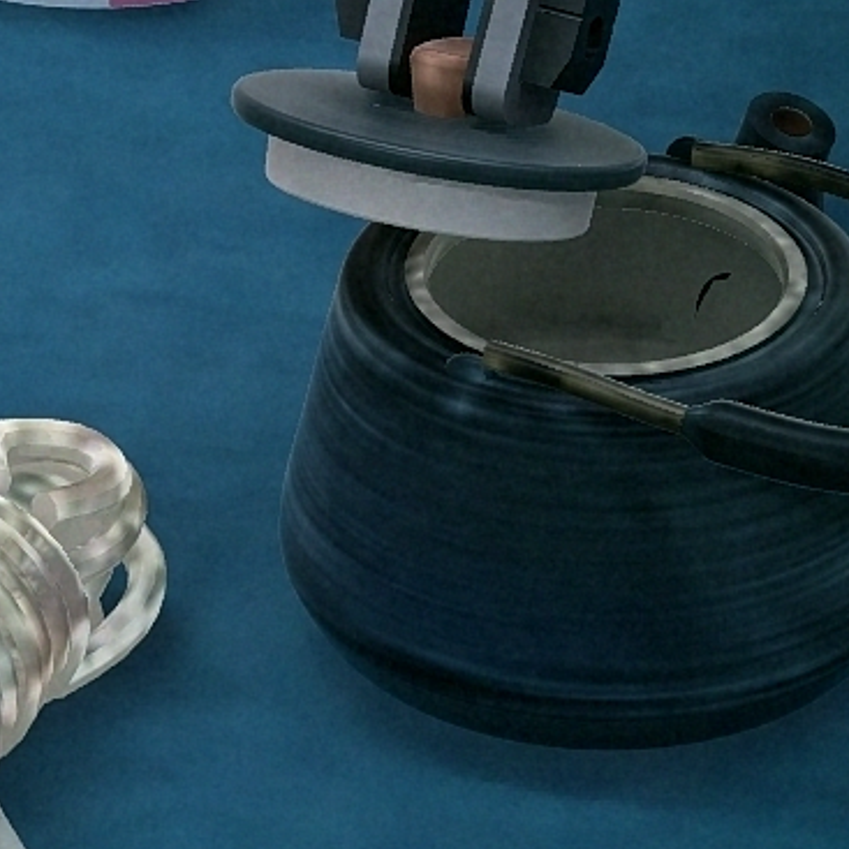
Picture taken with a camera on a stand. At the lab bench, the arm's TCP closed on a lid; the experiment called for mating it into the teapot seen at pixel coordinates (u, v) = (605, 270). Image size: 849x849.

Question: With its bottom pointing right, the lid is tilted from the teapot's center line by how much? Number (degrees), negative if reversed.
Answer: -9.0
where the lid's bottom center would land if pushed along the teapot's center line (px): [425, 281]
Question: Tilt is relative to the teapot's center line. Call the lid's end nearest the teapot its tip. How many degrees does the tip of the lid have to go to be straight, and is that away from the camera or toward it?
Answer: 19.1°, away from the camera
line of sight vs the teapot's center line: 59.8°
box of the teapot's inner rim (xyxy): [426, 181, 785, 362]
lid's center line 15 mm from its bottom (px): [443, 101]
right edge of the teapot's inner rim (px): [786, 272]
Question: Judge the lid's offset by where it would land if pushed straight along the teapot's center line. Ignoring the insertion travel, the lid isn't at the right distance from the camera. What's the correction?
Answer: Move it farther from the camera.
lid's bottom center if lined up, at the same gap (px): [607, 190]
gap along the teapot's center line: 14 mm
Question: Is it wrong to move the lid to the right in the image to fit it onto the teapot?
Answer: No
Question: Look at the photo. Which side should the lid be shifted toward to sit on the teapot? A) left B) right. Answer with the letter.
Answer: B
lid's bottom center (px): [426, 201]
